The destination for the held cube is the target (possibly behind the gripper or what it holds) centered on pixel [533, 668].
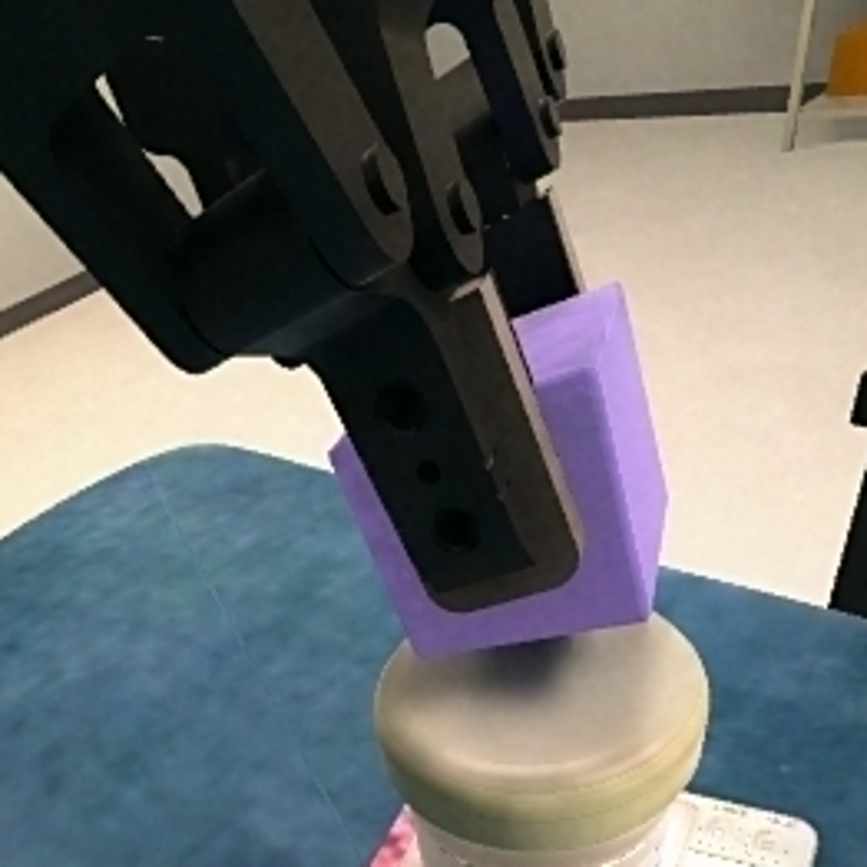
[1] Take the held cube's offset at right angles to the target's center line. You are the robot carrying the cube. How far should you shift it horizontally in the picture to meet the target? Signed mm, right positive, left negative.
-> -2 mm
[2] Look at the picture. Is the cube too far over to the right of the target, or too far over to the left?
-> right
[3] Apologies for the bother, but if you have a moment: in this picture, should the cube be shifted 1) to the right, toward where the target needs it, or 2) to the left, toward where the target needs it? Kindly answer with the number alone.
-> 2
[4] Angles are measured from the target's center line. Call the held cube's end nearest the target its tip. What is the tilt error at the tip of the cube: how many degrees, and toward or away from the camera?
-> 7° toward the camera
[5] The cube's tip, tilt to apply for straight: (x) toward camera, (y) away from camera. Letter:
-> y
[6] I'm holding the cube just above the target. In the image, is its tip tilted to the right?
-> Yes
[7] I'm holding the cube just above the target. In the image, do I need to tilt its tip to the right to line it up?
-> No
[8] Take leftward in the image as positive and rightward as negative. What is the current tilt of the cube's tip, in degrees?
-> -14°
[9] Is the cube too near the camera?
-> No
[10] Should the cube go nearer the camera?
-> Yes
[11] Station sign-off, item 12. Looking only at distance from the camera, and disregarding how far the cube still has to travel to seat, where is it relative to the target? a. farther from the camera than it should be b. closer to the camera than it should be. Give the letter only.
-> a
